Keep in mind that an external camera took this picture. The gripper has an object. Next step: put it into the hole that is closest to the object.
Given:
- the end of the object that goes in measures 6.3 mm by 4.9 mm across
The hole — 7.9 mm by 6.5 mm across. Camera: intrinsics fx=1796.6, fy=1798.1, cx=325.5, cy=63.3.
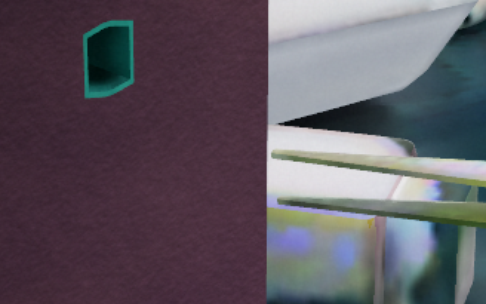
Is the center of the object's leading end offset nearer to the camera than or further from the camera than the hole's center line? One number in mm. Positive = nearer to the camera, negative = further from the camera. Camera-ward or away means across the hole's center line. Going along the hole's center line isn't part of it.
-6
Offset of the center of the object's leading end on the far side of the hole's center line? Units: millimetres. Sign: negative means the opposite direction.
6
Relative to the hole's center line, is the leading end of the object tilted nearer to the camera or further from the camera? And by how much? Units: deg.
6.0° nearer
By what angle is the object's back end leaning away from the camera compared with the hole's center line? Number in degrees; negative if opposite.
6.0
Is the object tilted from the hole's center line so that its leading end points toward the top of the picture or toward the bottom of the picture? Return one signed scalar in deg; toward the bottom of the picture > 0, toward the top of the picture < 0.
14.0
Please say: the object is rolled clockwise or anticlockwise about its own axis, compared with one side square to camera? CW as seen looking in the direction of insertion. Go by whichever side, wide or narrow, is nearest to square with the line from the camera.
Anticlockwise
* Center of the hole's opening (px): (109, 58)
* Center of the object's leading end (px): (276, 176)
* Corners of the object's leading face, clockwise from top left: (269, 151), (276, 147), (283, 201), (275, 205)
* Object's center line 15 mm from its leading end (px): (393, 186)
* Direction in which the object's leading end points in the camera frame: [-0.85, -0.04, 0.52]
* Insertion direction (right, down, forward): [-0.73, -0.24, 0.64]
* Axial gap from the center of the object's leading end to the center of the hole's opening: 25 mm
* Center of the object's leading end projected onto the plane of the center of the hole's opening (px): (125, 116)
